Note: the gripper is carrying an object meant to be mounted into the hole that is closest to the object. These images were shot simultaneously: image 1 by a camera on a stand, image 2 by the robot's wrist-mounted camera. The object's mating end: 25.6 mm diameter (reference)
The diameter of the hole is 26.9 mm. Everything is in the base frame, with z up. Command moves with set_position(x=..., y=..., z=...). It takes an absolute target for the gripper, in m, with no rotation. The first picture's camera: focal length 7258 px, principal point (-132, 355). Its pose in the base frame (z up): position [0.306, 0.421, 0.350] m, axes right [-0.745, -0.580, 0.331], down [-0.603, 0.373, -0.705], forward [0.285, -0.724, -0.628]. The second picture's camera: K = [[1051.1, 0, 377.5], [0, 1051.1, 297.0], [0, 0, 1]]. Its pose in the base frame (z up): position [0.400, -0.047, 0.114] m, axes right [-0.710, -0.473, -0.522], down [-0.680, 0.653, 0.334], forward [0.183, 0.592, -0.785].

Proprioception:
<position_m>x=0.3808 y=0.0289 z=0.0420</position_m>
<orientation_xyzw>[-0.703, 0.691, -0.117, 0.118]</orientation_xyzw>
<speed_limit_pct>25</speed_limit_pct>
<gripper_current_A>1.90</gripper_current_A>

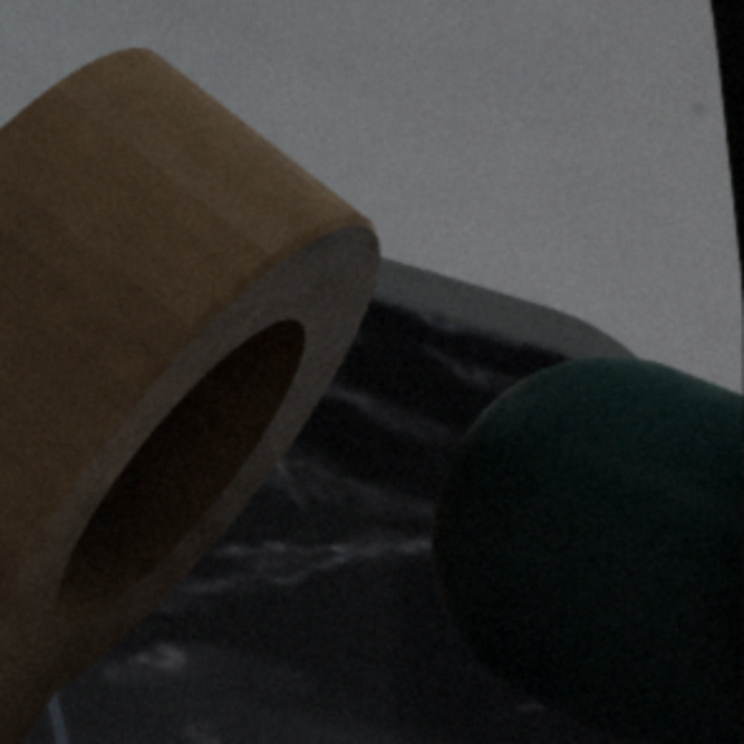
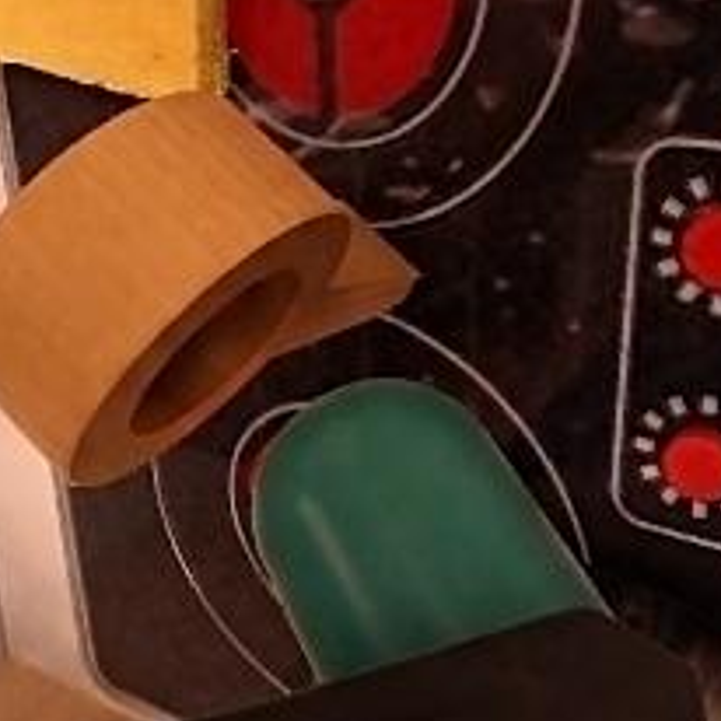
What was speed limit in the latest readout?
25%
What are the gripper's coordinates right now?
x=0.3808 y=0.0289 z=0.0420
